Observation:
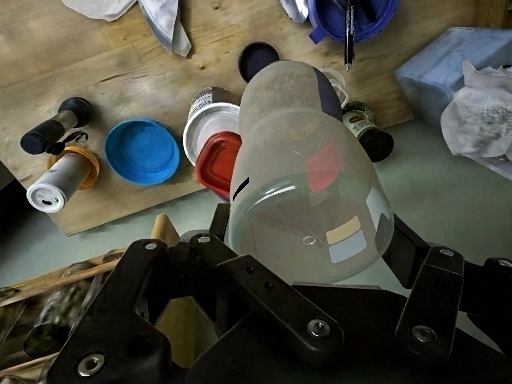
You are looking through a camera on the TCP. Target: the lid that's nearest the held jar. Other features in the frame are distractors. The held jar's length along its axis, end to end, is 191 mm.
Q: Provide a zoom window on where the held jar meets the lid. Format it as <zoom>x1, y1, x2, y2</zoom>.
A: <zoom>210, 0, 470, 260</zoom>
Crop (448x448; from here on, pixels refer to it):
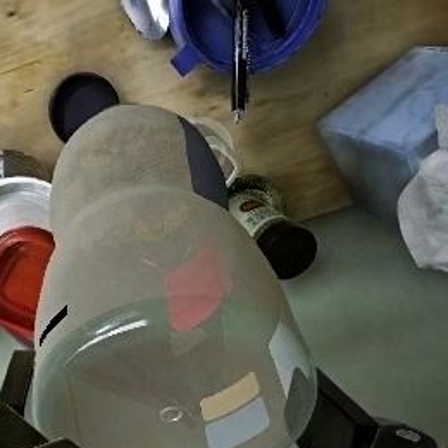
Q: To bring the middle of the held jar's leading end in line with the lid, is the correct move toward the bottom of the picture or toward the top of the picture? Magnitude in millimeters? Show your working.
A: Leading end at (127, 155), lid at (85, 112)
Gap along the axis ≈ 193.4 mm
Pushed straight in, it lands at (80, 108)
Its miss has a component of 4.4 px toward the top of the picture
Scale that way ≈ 1.21 px/mm
Offset = 4.4 / 1.21 = 3.6 mm
So: down, 3.6 mm
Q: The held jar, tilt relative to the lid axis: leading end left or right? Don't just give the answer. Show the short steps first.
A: Leading end at (127, 155)
50 mm back along its center line: (133, 196)
If it were straight, that would be at (149, 177)
The difference has a component of 14.1 px left
At about 2.01 px/mm, that's 14.1 / 2.01 = 7.0 mm
Its rear end leans asin(7.0 / 50) = 8° that way, so its leading end points right
So: right
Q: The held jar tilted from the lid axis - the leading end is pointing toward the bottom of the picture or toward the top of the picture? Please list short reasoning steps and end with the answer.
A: Leading end at (127, 155)
50 mm back along its center line: (133, 196)
If it were straight, that would be at (149, 177)
The difference has a component of 19.5 px toward the bottom of the picture
At about 2.07 px/mm, that's 19.5 / 2.07 = 9.4 mm
Its rear end leans asin(9.4 / 50) = 11° that way, so its leading end points toward the top of the picture
So: up
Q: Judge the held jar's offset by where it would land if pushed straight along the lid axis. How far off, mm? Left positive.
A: 4.9 mm
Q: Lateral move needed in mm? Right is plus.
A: 4.9 mm
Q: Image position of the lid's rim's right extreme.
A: (118, 112)
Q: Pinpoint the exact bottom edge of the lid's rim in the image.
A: (85, 147)
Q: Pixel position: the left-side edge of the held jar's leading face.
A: (76, 153)
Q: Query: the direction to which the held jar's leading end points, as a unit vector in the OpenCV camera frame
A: [0.01, -0.67, 0.74]
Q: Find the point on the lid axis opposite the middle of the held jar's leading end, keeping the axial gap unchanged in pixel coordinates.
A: (135, 161)
